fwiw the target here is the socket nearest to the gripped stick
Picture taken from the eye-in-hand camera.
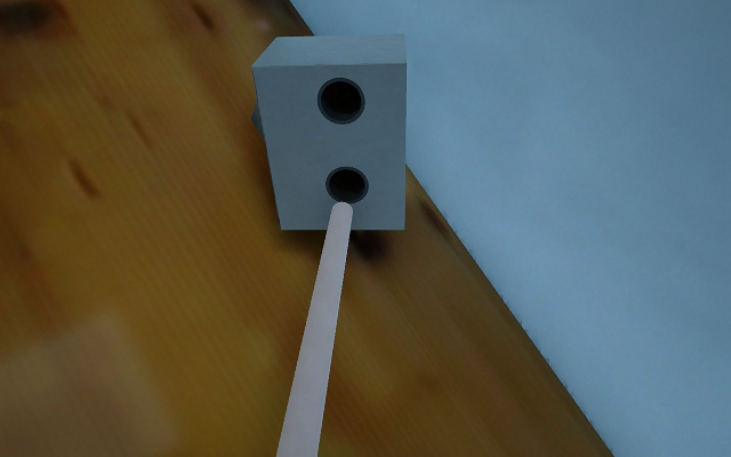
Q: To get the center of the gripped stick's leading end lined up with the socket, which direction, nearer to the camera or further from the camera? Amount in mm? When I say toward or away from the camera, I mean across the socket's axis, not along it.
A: 2 mm nearer

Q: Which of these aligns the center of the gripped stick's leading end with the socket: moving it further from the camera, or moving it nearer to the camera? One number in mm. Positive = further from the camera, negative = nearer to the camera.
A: -2

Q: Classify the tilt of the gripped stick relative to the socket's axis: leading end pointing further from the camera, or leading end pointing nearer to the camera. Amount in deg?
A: 4° further

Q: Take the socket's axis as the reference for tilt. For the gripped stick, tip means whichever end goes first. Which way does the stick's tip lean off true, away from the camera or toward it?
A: Away
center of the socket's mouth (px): (347, 185)
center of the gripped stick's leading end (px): (342, 210)
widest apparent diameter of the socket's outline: 36 px
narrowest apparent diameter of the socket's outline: 31 px
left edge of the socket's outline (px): (329, 182)
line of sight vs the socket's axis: 30°
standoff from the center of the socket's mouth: 13 mm
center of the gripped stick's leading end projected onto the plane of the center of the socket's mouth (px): (345, 190)
